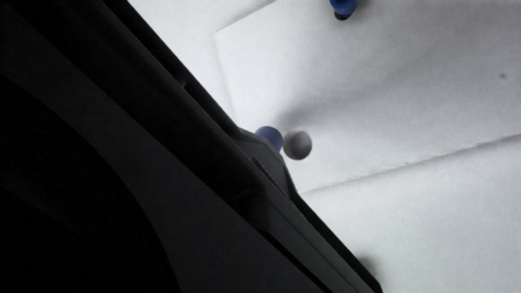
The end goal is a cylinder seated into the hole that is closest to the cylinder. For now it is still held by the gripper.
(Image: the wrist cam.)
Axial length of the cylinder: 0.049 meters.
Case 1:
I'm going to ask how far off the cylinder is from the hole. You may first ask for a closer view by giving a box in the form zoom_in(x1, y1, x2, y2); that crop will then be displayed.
zoom_in(220, 90, 320, 190)
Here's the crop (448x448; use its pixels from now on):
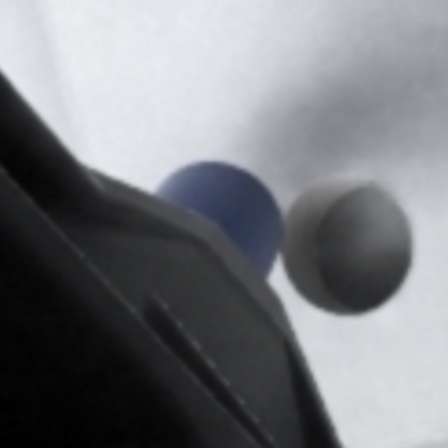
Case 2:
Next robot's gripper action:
Swing the cylinder's tail end 18° up in the image and 13° farther from the camera, pivoting on its leading end. Shift the cylinder 1 mm down in the image and 11 mm closer to the camera. Then slide it straight in.
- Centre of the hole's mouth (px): (345, 244)
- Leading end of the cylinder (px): (214, 226)
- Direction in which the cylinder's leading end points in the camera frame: [0.20, -0.30, 0.93]
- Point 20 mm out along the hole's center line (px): (291, 240)
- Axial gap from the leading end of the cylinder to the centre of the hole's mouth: 15 mm
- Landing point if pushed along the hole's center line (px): (258, 230)
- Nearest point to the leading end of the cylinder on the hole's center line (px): (307, 241)
